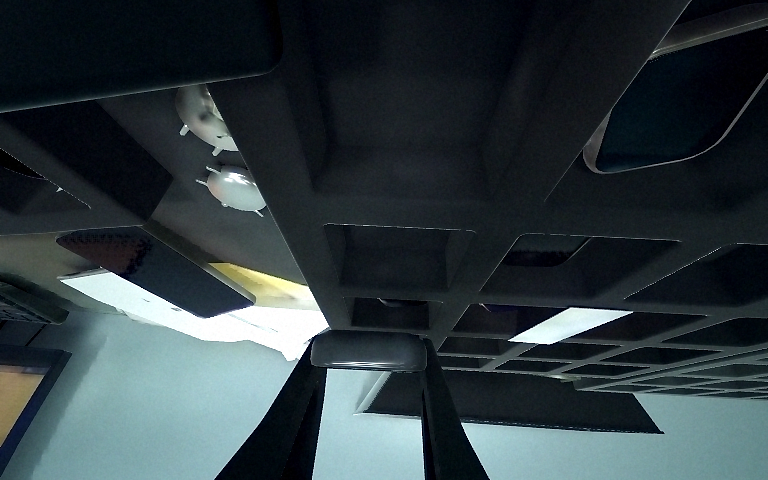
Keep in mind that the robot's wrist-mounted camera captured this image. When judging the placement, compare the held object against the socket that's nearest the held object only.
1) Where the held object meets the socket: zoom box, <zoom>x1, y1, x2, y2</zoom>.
<zoom>190, 70, 600, 480</zoom>
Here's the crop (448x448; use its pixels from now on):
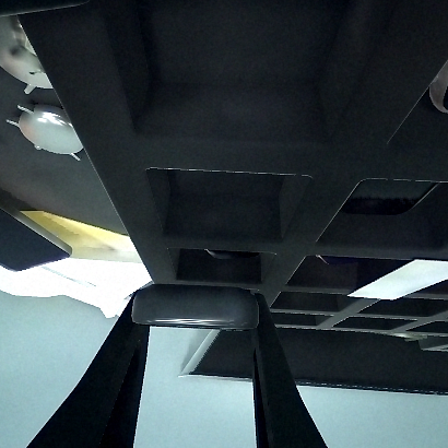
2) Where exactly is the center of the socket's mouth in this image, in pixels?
[224, 212]
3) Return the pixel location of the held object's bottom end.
[200, 289]
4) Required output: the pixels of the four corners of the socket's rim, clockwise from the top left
[142, 168], [315, 176], [282, 243], [162, 236]
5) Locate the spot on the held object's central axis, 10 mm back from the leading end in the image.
[198, 321]
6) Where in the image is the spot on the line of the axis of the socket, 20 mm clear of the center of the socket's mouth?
[222, 257]
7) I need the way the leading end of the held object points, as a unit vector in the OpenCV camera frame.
[0.04, -0.92, 0.39]
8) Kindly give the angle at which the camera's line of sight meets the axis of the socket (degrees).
62 degrees
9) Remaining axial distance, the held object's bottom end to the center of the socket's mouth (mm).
36.0 mm
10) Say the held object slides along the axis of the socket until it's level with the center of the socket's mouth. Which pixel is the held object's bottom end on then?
[206, 199]
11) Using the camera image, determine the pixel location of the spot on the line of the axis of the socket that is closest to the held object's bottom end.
[221, 298]
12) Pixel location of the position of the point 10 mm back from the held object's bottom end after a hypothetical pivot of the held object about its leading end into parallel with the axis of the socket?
[197, 321]
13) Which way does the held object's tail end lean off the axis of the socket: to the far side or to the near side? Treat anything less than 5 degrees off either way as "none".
Far side
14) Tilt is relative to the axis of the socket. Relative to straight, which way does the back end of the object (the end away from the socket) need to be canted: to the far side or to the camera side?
Camera side
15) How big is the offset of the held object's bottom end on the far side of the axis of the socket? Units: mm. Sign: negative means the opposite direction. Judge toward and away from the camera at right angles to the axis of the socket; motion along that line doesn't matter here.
-10.5
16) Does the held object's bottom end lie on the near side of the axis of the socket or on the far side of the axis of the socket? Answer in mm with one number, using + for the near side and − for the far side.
10.5
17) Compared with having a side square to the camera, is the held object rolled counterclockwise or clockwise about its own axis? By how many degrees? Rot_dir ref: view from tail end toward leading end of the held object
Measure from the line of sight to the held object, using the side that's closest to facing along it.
Counterclockwise, 5 degrees
